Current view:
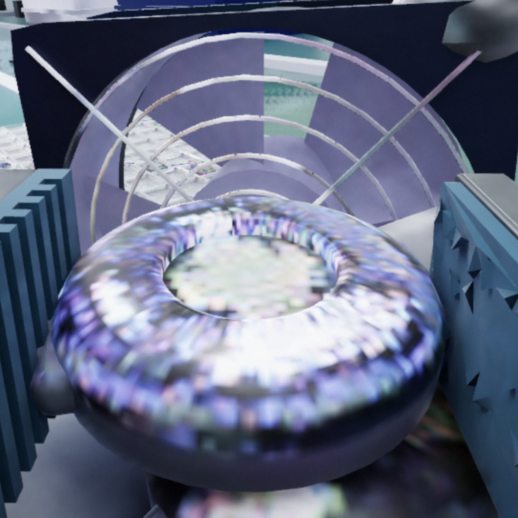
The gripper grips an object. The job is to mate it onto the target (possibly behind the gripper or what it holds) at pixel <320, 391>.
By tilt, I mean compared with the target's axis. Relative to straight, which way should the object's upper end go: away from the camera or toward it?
Its upper end should go away from the camera.
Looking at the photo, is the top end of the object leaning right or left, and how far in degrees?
Right, 4°
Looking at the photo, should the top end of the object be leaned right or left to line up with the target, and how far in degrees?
Left, 4°
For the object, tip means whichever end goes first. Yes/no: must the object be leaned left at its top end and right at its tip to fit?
yes
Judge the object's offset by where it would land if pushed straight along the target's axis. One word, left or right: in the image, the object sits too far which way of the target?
left
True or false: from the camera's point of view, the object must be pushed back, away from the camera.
False
